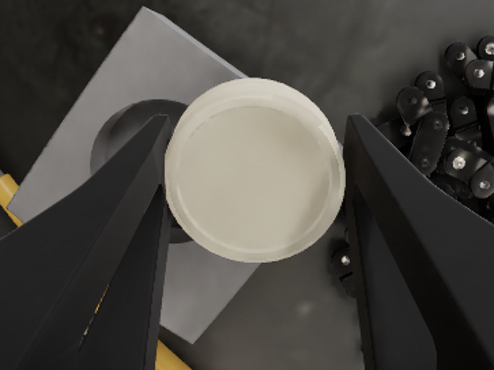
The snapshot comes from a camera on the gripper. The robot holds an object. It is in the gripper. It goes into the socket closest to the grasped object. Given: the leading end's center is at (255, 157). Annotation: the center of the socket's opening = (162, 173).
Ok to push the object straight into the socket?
Not yet. Move the object 26.6 mm to the left and 9.1 mm toward the bottom of the picture. Then guide it straight in.
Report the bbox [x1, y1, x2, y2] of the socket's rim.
[90, 99, 239, 243]
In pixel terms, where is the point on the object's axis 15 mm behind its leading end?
(254, 171)
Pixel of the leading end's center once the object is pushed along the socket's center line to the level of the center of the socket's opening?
(255, 144)
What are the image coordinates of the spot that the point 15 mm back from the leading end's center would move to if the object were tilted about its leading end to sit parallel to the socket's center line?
(254, 169)
